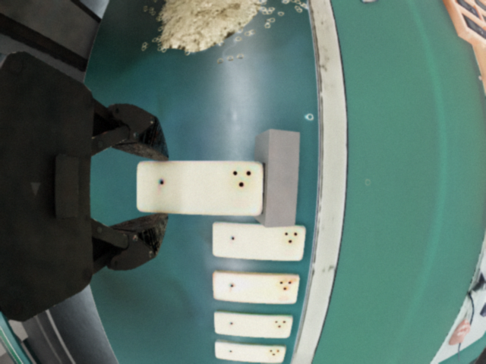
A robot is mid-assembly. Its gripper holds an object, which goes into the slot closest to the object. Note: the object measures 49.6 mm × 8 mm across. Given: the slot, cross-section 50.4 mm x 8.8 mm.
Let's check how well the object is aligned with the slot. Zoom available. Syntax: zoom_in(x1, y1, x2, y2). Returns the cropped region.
zoom_in(60, 90, 310, 340)
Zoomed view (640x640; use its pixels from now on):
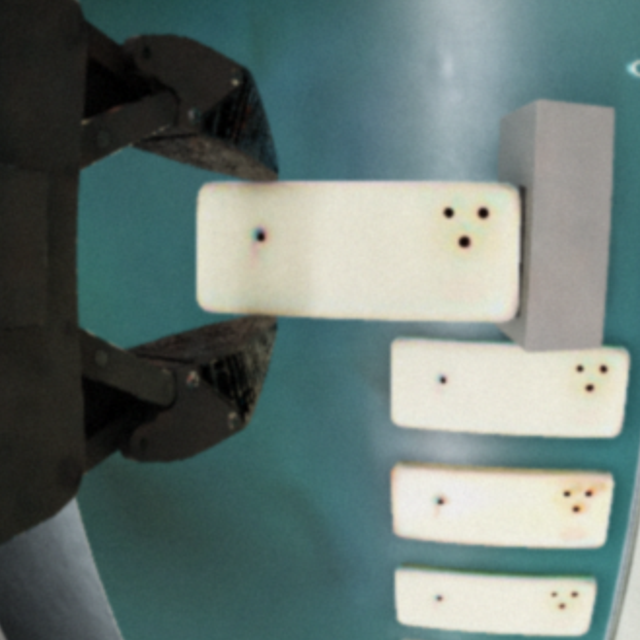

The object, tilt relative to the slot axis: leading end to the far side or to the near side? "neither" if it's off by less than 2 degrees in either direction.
near side

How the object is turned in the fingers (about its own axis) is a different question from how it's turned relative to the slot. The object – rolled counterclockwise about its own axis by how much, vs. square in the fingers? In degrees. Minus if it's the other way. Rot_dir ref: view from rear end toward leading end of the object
0

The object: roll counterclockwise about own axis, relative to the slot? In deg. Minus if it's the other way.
+5

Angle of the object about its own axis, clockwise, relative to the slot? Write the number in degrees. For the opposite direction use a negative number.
-5

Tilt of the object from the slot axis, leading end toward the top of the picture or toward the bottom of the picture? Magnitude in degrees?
0 degrees

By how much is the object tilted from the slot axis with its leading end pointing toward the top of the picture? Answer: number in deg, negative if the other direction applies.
0

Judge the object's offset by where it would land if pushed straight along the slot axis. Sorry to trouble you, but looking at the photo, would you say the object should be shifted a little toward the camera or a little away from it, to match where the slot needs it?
away

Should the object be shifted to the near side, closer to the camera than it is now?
No
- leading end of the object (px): (519, 252)
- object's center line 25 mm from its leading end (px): (449, 251)
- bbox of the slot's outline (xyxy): [512, 185, 526, 321]
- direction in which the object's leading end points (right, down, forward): [1.00, 0.01, 0.02]
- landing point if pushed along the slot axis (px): (526, 252)
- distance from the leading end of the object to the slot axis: 7.4 mm
